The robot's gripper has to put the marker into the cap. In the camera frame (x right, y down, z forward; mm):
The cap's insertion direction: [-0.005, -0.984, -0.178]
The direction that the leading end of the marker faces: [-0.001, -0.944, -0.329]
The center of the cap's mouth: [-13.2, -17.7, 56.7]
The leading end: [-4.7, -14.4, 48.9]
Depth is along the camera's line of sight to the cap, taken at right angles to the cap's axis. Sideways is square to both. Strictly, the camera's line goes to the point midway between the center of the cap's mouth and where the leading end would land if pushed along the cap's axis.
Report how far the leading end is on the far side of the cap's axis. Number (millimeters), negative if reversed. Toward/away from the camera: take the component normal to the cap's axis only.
-10
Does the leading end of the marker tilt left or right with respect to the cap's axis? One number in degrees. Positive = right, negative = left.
-1
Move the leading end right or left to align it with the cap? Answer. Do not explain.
Left
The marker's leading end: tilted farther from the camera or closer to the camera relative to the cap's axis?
Closer
